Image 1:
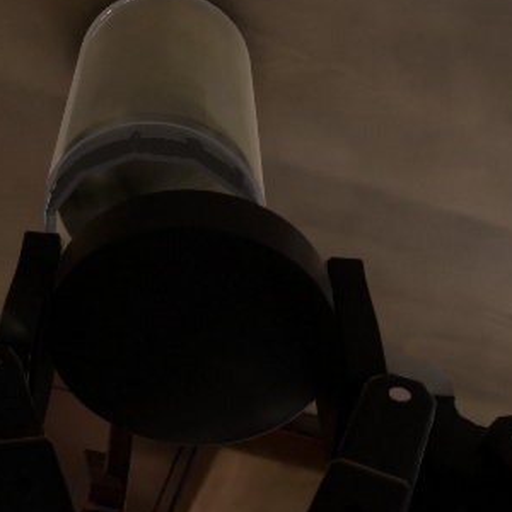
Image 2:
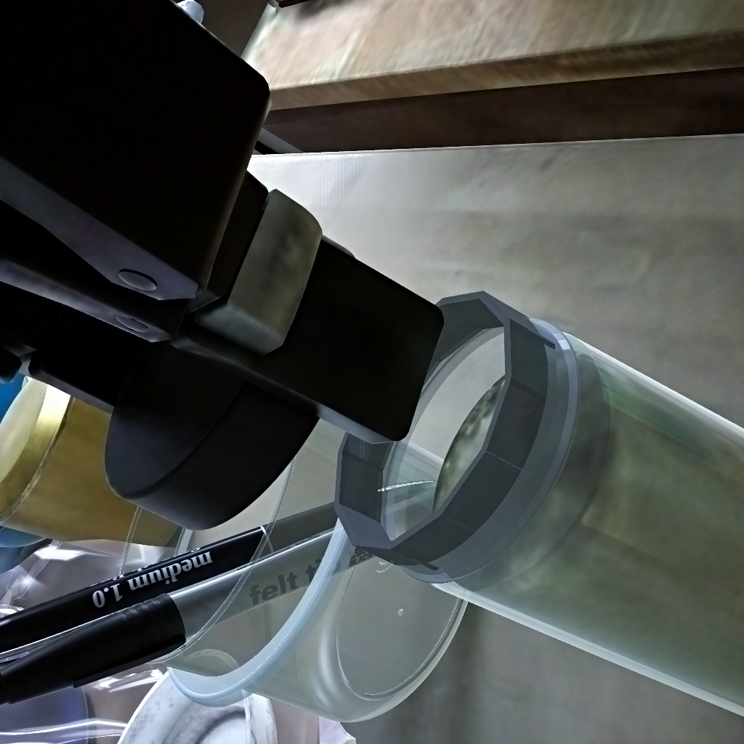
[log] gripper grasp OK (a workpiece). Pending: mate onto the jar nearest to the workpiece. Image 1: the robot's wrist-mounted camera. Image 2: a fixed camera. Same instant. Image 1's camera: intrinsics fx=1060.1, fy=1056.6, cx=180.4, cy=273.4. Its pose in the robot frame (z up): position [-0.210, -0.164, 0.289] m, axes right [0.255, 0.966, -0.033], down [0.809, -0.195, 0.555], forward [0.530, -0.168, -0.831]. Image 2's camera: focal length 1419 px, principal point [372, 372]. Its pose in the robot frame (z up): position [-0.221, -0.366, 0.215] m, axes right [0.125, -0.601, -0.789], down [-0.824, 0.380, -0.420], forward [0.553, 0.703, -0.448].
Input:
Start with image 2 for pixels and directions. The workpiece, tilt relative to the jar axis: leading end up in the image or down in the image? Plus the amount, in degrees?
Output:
down, 2°

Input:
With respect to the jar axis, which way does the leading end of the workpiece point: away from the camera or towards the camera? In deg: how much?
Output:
towards, 1°

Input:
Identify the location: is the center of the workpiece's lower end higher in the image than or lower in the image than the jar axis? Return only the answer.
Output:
lower

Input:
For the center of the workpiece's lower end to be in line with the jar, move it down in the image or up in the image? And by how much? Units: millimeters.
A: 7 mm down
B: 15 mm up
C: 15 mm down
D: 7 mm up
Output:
D

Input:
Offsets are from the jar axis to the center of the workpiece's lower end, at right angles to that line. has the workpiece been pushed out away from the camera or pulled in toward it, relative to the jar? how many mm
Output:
pushed out away from the camera, 7 mm
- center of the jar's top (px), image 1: [151, 251]
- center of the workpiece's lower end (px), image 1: [192, 302]
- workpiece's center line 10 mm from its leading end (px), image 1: [191, 337]
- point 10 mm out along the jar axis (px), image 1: [148, 277]
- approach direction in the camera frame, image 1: [0.03, -0.56, 0.83]
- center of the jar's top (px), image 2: [417, 417]
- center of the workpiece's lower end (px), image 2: [262, 385]
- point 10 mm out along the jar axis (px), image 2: [369, 391]
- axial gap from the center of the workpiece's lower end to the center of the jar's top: 24 mm
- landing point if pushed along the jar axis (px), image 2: [380, 444]
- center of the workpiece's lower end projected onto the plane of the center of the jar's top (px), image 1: [195, 236]

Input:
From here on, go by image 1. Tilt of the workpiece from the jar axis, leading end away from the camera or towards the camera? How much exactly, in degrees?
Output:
towards, 3°

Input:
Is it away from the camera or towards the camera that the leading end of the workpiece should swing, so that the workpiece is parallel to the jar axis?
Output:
away

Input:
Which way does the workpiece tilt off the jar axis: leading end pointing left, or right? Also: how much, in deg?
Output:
0°

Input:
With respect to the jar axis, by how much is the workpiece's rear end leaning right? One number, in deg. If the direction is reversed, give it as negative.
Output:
0
